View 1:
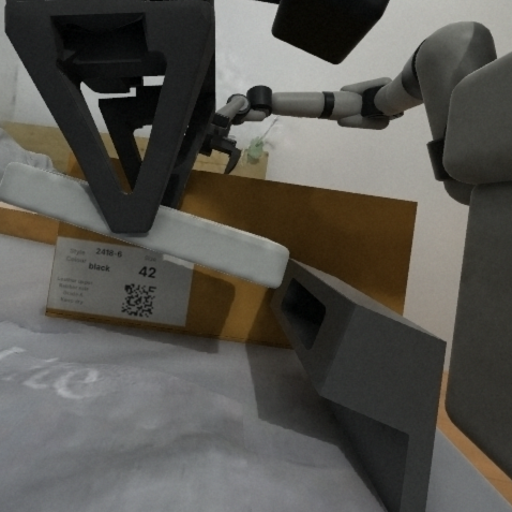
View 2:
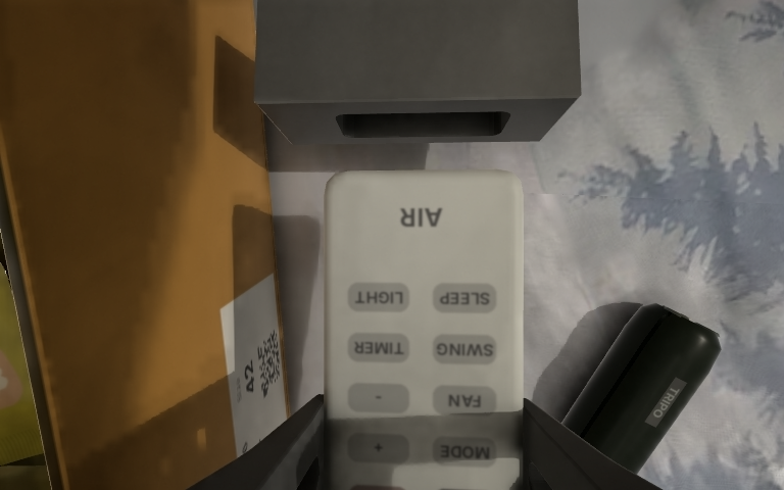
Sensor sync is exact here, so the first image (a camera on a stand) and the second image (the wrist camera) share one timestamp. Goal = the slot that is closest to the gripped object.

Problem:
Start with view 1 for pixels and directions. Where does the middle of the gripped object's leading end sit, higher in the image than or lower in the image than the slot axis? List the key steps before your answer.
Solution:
Leading end at (275, 261), slot at (299, 307)
Gap along the axis ≈ 18.4 mm
Pushed straight in, it lands at (311, 276)
Its miss has a component of 33.6 px up in the image
Scale that way ≈ 2.19 px/mm
Offset = 33.6 / 2.19 = 15.3 mm
So: Higher
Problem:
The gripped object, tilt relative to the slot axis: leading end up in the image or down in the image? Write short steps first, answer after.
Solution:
Leading end at (275, 261)
50 mm back along its center line: (173, 229)
If it were straight, that would be at (176, 219)
The difference has a component of 10.0 px down in the image
At about 2.14 px/mm, that's 10.0 / 2.14 = 4.7 mm
Its tail end leans asin(4.7 / 50) = 5° that way, so its leading end points up in the image
So: Up
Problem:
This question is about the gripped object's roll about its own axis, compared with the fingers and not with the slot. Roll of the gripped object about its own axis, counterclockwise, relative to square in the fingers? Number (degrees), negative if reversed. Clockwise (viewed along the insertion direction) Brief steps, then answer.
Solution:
Across its leading end, its midline runs from (270, 278) to (280, 244)
Square in the fingers, that would run from (269, 277) to (280, 244)
So it's rolled about 2° counterclockwise
So: 2
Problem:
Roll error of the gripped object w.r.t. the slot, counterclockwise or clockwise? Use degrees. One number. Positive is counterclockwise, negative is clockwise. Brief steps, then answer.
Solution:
Across its leading end, its midline runs from (270, 278) to (280, 244)
Matched to the slot, that would run from (270, 277) to (280, 244)
So it's rolled about 1° counterclockwise
So: 1
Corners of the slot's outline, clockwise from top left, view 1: (292, 276), (327, 308), (309, 353), (279, 307)
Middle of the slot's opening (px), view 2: (421, 125)
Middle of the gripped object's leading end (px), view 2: (421, 173)
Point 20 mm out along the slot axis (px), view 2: (421, 193)
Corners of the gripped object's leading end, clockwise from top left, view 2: (328, 169), (517, 166), (503, 178), (342, 180)
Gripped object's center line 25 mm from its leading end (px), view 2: (421, 274)
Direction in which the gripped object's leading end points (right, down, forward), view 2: [0.00, -1.00, 0.00]
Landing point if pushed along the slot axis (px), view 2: (421, 102)
